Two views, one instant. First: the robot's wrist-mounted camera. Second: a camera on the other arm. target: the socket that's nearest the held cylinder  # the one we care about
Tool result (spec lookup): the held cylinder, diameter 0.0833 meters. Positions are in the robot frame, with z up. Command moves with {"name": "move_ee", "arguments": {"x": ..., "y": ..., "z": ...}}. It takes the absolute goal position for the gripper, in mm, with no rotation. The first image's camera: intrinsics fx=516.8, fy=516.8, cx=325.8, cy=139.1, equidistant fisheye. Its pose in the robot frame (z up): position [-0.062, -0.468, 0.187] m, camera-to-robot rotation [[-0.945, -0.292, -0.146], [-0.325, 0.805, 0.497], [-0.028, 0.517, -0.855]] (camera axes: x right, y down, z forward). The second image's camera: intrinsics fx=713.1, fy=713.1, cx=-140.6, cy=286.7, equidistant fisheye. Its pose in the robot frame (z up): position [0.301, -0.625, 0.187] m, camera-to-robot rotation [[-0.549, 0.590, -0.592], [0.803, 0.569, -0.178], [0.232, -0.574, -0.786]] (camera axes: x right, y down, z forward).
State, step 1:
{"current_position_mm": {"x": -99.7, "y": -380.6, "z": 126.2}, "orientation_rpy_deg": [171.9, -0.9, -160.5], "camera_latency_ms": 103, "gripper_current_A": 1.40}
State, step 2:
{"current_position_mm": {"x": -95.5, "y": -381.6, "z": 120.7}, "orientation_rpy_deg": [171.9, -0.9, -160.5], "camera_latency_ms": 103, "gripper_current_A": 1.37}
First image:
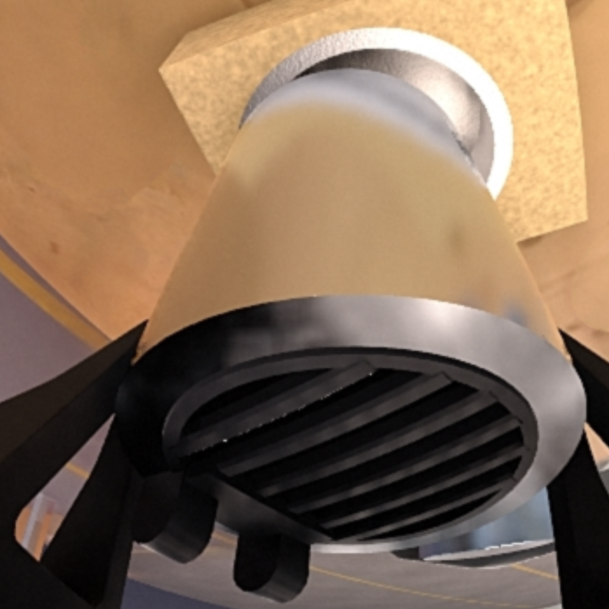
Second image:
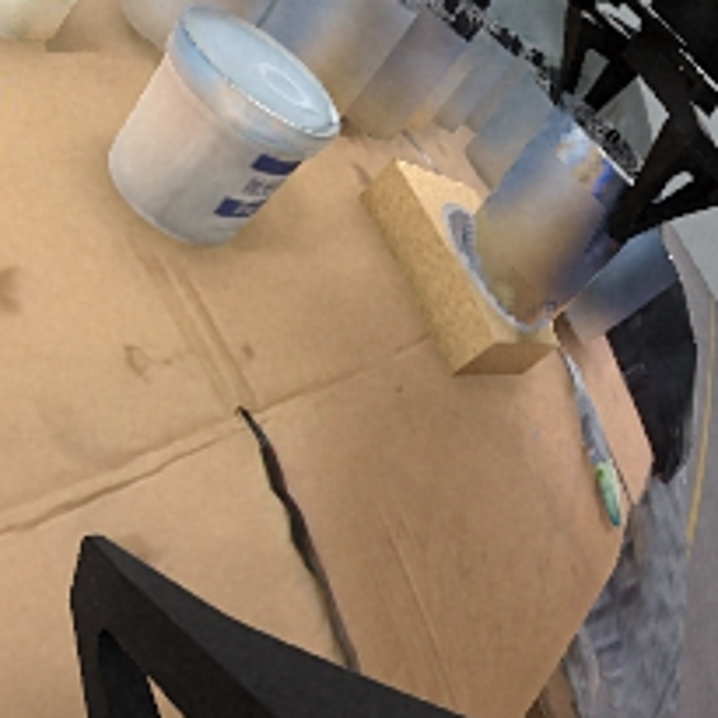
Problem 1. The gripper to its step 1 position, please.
{"name": "move_ee", "arguments": {"x": -99.7, "y": -380.6, "z": 126.2}}

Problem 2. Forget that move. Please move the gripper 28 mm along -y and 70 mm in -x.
{"name": "move_ee", "arguments": {"x": -165.5, "y": -409.6, "z": 120.7}}
